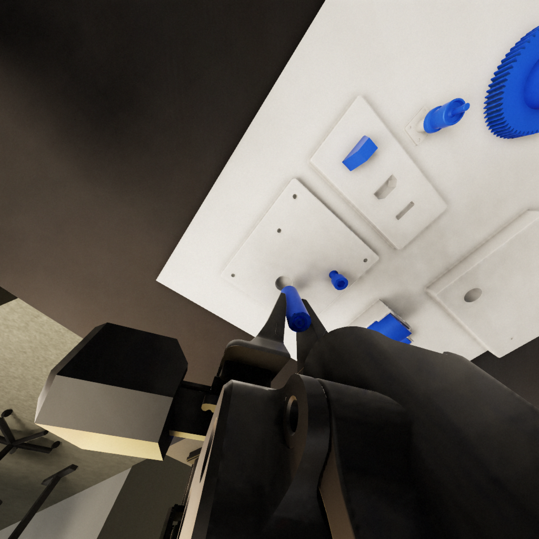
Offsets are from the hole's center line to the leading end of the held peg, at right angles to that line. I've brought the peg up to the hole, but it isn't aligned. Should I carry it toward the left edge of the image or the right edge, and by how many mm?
The left edge, 2.8 mm
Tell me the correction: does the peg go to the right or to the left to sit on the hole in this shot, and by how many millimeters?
To the left, 2.8 millimeters
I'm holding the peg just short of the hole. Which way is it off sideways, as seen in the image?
Right.
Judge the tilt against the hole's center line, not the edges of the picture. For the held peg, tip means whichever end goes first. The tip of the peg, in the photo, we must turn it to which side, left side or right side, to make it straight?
right
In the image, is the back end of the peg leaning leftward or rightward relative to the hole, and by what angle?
Rightward, 3°
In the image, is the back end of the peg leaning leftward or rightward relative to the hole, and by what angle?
Rightward, 3°
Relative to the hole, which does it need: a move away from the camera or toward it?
toward
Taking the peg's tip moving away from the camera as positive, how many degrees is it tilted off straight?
7°
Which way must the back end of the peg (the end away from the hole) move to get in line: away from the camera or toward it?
Away from the camera
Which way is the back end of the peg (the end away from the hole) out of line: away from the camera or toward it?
Toward it
